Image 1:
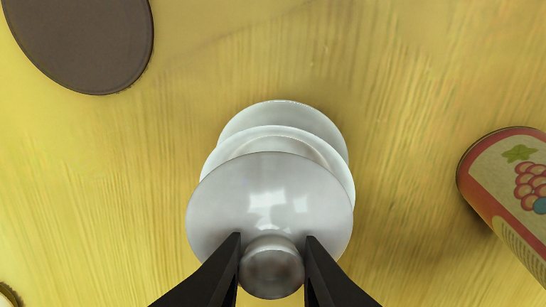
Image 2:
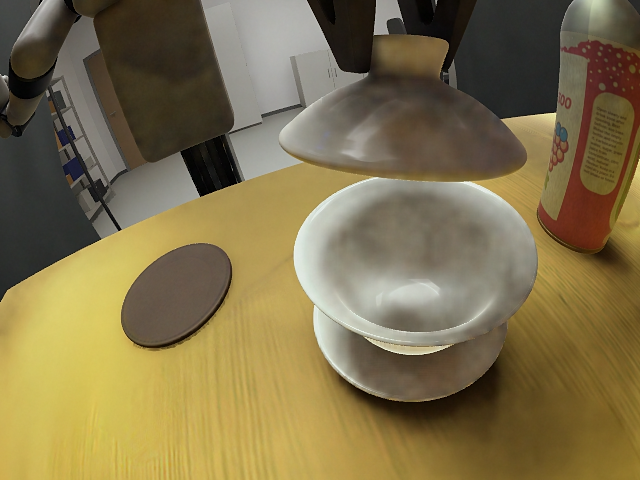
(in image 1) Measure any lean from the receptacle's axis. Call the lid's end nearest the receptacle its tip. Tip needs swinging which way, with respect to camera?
Toward the camera.

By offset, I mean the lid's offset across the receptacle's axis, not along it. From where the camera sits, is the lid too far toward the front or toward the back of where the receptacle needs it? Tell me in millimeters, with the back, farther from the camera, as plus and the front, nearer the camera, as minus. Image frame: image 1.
-7 mm

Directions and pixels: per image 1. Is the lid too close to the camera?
Yes.

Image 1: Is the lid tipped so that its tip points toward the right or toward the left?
Its tip points toward the left.
